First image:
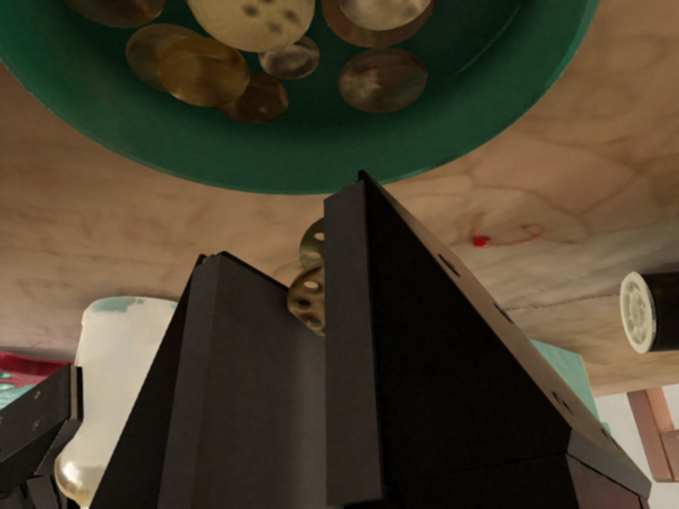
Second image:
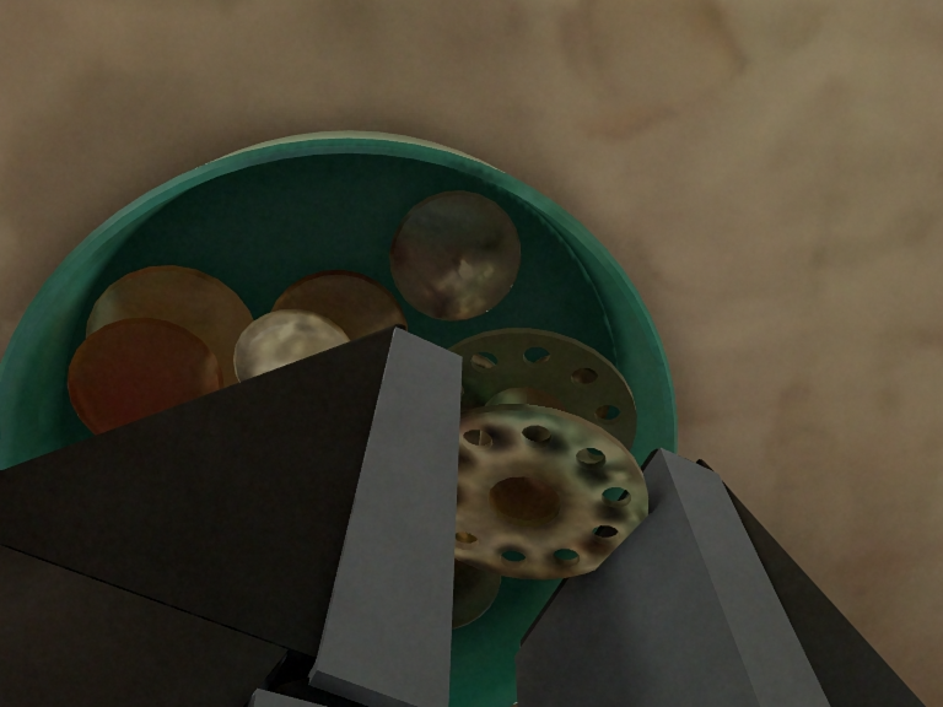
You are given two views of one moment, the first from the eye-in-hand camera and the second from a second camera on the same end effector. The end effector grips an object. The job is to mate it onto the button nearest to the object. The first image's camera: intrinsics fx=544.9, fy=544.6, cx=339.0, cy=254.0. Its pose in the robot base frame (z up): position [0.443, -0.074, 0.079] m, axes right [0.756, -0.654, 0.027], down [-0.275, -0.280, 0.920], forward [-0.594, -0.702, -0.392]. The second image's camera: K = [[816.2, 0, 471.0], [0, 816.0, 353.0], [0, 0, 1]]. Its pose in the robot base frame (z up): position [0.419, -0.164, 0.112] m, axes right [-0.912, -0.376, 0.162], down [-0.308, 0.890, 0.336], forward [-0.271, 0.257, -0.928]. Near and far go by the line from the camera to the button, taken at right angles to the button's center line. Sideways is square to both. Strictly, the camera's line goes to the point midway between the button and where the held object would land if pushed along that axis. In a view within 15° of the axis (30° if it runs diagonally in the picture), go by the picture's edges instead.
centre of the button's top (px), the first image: (382, 86)
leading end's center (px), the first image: (359, 255)
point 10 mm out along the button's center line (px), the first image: (385, 128)
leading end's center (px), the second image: (526, 415)
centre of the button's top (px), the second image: (457, 259)
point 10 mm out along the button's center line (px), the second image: (469, 278)
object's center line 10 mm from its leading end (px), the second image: (519, 493)
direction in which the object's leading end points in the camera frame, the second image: [0.11, -0.60, 0.79]
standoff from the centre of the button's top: 37.1 mm
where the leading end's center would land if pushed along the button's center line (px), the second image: (465, 305)
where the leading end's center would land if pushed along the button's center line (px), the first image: (351, 80)
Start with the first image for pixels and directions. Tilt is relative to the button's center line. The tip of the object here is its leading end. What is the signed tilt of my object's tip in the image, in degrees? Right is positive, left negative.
6.4°
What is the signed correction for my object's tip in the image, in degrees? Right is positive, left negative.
-6.4°
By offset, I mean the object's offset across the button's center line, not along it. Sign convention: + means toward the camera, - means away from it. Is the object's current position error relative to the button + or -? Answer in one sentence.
The error is +.
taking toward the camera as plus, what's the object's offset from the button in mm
+2.4 mm
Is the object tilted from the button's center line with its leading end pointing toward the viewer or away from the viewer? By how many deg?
away, 22.4°
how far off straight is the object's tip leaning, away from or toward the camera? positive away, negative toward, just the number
+22.4°
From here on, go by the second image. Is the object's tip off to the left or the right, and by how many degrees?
The right, 22.0°
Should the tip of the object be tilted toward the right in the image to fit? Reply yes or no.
no
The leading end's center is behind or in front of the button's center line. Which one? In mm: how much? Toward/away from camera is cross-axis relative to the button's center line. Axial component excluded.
behind, 6.1 mm
